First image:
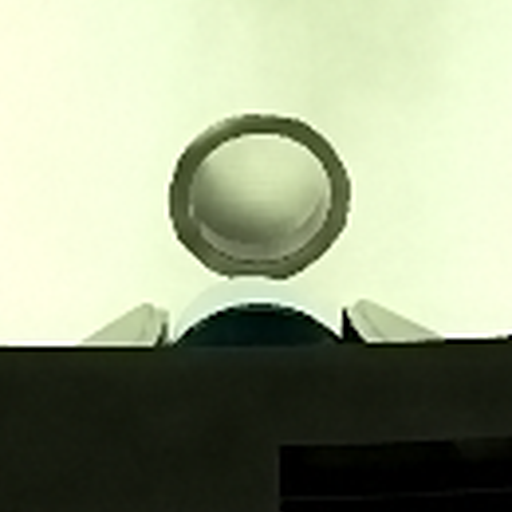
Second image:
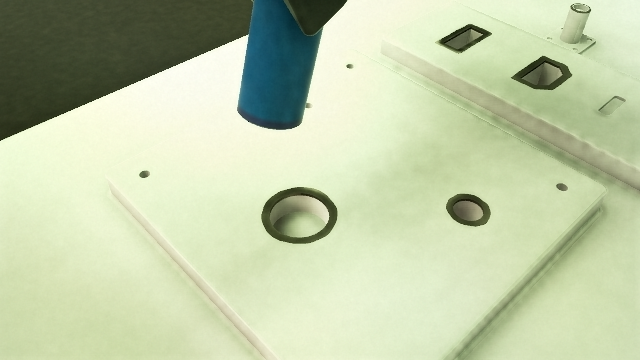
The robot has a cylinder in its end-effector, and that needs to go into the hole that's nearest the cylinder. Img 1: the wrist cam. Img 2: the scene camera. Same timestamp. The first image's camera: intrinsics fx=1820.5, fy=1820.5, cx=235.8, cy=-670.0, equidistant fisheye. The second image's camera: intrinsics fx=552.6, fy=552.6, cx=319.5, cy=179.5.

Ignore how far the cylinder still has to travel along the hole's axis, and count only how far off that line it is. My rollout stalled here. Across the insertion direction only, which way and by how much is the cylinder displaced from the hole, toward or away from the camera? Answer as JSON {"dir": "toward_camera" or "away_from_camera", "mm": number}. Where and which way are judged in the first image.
{"dir": "away_from_camera", "mm": 4.3}

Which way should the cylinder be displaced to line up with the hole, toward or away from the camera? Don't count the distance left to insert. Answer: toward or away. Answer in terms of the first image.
toward

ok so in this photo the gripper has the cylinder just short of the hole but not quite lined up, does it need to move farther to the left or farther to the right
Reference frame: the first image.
farther to the right

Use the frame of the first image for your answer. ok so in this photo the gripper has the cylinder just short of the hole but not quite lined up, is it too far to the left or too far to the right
too far to the left

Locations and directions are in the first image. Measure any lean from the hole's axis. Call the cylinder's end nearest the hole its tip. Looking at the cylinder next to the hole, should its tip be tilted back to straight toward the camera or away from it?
Its tip should be tilted back toward the camera.
